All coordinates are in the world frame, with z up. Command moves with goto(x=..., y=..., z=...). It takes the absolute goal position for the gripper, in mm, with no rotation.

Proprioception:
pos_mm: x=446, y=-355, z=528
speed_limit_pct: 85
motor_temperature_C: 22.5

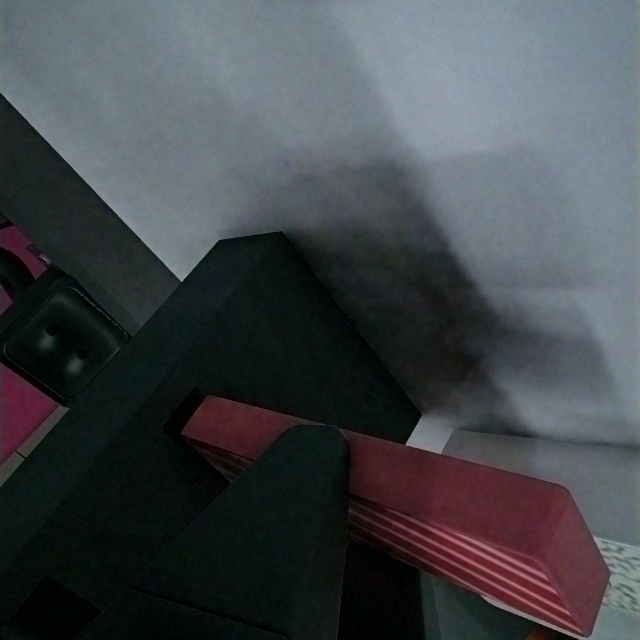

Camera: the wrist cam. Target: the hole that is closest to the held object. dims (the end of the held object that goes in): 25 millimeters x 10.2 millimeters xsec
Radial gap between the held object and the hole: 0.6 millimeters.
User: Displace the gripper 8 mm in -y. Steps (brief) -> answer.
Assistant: Now at x=446, y=-355, z=528
Move by x=0, y=-8, z=0
x: 446 + 0 = 446
y: -355 - 8 = -363
z: 528 + 0 = 528
Answer: goto(x=446, y=-363, z=528)
